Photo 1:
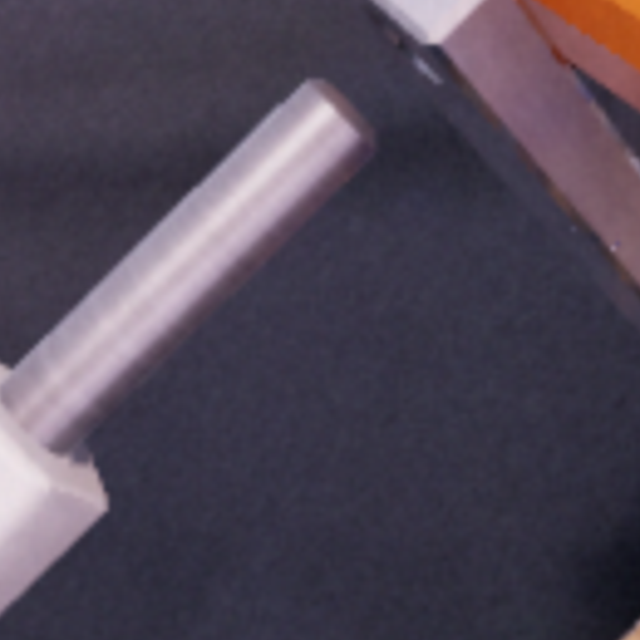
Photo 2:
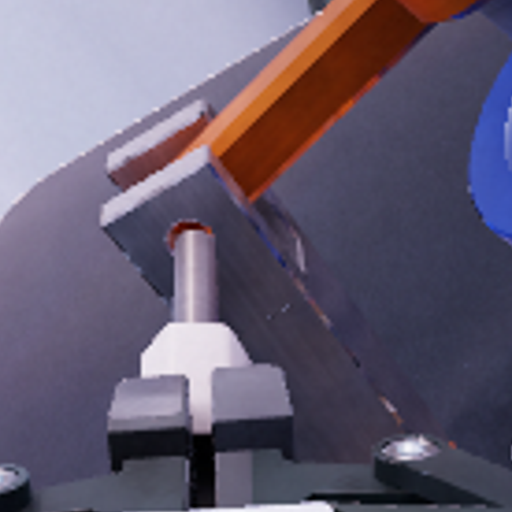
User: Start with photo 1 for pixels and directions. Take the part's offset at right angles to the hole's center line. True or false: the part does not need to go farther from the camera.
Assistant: False
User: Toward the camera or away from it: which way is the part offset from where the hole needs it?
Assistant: Toward
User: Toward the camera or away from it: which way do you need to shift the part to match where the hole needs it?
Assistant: Away
